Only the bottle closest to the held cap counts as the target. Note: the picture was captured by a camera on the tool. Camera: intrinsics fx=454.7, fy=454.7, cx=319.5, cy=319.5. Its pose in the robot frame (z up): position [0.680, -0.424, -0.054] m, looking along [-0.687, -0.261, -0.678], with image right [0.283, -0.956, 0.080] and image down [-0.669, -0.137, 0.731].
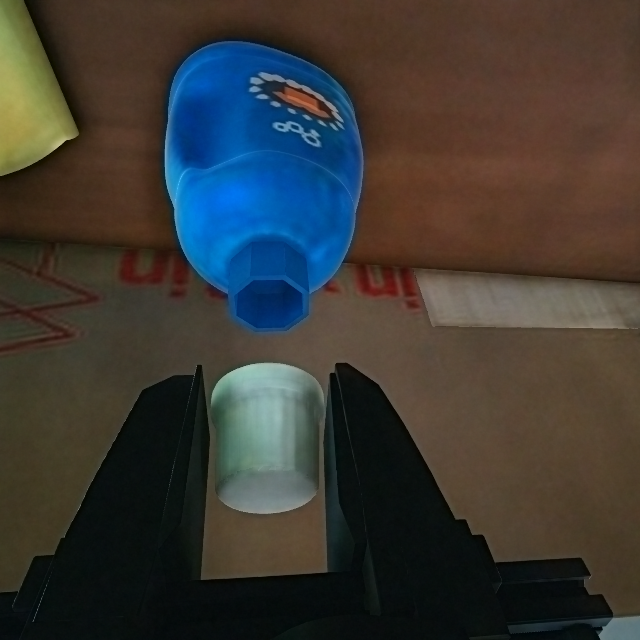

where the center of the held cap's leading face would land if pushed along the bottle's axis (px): (268, 338)
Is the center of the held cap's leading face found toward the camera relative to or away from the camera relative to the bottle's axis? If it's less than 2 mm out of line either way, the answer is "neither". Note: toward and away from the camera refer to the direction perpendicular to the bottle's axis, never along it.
away
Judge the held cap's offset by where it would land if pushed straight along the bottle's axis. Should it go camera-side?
Yes.
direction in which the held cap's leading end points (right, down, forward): [-0.08, -0.70, 0.71]
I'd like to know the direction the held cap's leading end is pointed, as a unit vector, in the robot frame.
[-0.05, -0.01, -1.00]
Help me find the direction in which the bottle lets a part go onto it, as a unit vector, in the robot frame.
[0.00, 0.00, -1.00]
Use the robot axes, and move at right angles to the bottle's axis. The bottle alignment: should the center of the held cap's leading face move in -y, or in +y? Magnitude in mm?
2.2 mm +y
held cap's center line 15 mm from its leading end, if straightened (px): (268, 455)
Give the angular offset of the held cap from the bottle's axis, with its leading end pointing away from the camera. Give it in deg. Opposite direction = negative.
+3
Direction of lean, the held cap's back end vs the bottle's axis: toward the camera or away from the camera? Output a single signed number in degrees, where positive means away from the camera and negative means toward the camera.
-3
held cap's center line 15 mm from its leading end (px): (268, 453)
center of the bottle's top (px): (269, 305)
